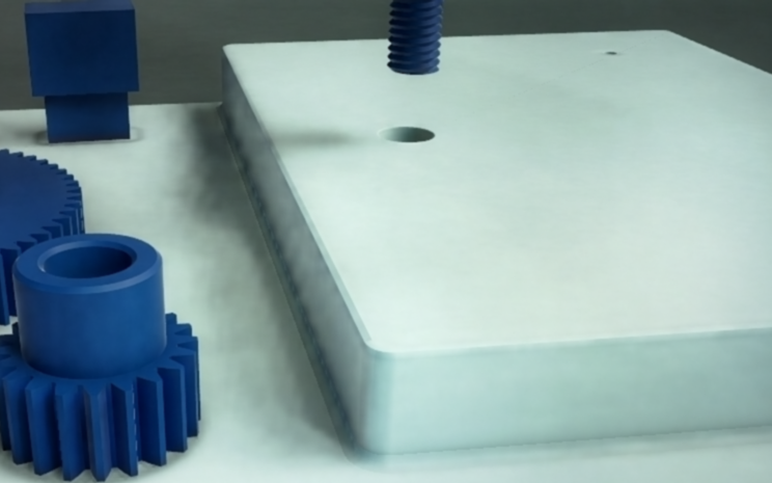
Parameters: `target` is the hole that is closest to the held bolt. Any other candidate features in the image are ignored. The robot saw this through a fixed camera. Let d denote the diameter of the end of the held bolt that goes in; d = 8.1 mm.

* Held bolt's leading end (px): (413, 68)
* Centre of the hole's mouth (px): (406, 133)
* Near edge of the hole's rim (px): (405, 141)
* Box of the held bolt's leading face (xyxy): [386, 62, 439, 75]
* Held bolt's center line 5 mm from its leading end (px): (414, 36)
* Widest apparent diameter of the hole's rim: 55 px
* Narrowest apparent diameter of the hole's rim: 15 px
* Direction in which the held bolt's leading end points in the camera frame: [0.01, 0.89, 0.46]
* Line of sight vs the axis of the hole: 74°
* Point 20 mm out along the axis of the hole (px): (413, 8)
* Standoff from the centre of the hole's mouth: 12 mm
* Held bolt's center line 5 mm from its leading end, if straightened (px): (414, 36)
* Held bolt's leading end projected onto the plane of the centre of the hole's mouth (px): (408, 140)
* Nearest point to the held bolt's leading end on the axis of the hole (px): (410, 63)
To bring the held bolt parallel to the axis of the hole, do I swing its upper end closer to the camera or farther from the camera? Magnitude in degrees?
Farther, 1°
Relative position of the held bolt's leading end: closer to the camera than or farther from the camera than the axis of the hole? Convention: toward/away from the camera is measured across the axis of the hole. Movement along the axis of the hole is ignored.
Closer
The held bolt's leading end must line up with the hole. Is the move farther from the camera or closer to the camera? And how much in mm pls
Farther, 4 mm
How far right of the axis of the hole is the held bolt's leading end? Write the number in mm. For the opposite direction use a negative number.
0
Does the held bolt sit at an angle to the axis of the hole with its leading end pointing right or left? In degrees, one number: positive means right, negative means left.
0
